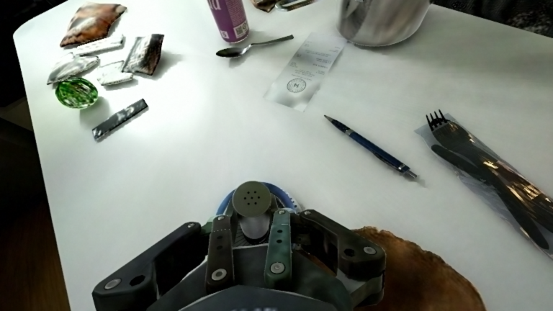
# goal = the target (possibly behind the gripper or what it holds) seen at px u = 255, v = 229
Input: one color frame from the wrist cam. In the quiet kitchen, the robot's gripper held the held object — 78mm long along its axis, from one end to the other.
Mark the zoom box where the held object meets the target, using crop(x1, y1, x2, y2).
crop(190, 160, 290, 260)
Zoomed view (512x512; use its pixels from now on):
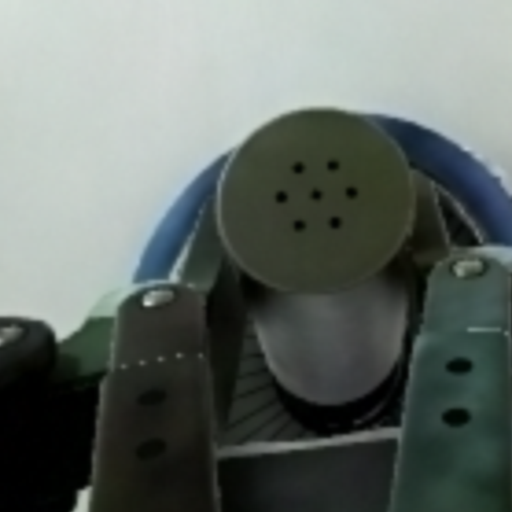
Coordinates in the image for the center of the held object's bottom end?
(333, 329)
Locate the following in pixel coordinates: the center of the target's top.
(334, 354)
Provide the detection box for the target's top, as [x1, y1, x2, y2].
[271, 286, 398, 426]
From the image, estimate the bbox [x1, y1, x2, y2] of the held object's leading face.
[262, 259, 403, 404]
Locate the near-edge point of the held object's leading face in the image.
(396, 361)
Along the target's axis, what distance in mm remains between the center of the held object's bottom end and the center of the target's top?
Unclear at this size: roughly 0 to 17 mm. A closer look would help.
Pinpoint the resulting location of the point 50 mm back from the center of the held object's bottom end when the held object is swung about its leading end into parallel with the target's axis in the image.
(263, 292)
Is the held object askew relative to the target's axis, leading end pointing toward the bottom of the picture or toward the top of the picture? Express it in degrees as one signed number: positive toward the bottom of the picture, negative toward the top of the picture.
12
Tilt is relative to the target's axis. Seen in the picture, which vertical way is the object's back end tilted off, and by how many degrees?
Up, 12°
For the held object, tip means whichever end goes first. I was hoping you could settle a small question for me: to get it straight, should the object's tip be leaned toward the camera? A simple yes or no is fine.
Yes
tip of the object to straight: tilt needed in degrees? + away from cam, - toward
-8°
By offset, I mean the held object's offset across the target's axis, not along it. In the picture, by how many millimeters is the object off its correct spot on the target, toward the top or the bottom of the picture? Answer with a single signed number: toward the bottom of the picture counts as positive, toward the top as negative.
-5 mm
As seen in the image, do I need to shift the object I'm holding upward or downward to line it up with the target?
downward
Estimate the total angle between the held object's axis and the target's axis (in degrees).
14°
